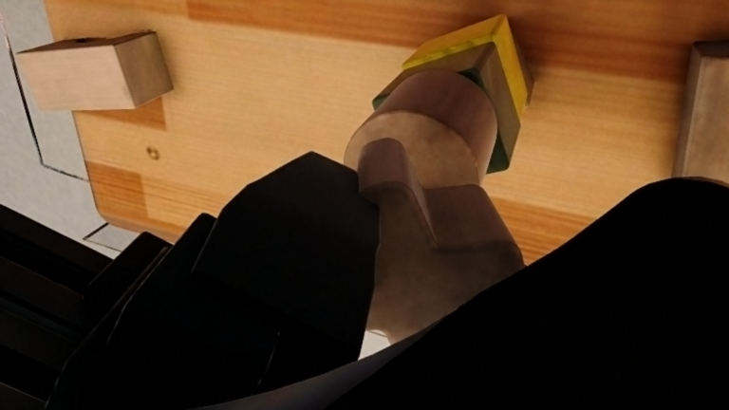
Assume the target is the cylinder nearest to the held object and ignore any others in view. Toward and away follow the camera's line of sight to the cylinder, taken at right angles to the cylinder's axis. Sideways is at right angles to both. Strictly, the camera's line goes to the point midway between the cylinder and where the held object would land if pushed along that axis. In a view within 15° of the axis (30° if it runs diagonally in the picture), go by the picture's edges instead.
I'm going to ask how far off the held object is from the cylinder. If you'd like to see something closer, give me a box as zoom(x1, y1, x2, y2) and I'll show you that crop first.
zoom(280, 40, 600, 360)
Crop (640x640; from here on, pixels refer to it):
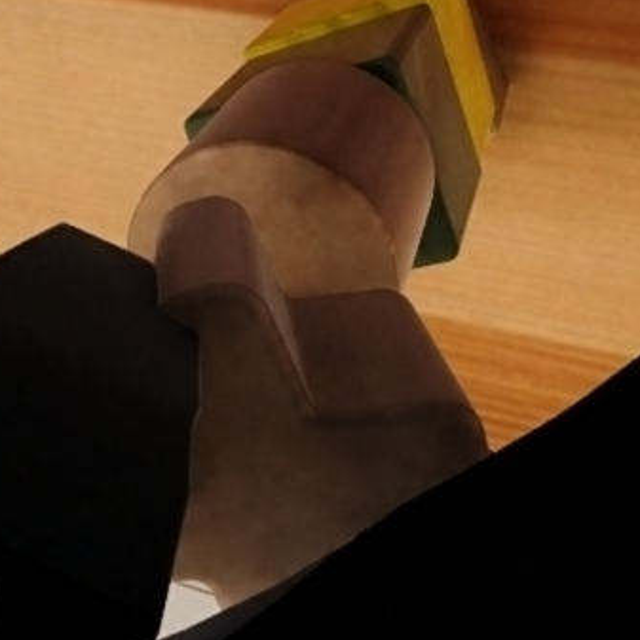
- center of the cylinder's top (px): (256, 279)
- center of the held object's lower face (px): (241, 366)
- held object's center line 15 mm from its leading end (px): (251, 443)
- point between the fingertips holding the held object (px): (213, 468)
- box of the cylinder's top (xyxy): [124, 143, 399, 400]
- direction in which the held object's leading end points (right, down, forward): [0.02, -0.36, 0.93]
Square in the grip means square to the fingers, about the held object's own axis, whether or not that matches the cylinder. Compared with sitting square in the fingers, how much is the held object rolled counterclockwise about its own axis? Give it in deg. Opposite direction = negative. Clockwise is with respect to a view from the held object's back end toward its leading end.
1
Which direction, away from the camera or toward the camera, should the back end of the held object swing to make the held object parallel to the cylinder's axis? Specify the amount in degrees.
17° away
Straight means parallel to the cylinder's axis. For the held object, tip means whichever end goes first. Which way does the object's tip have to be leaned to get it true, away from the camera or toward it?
Toward
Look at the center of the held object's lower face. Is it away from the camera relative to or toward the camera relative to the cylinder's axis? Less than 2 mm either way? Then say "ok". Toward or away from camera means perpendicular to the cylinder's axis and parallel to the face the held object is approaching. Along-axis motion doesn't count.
ok
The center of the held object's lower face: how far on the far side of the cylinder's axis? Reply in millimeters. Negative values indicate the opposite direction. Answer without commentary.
0.6
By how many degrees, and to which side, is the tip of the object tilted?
13° to the left
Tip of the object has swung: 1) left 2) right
1
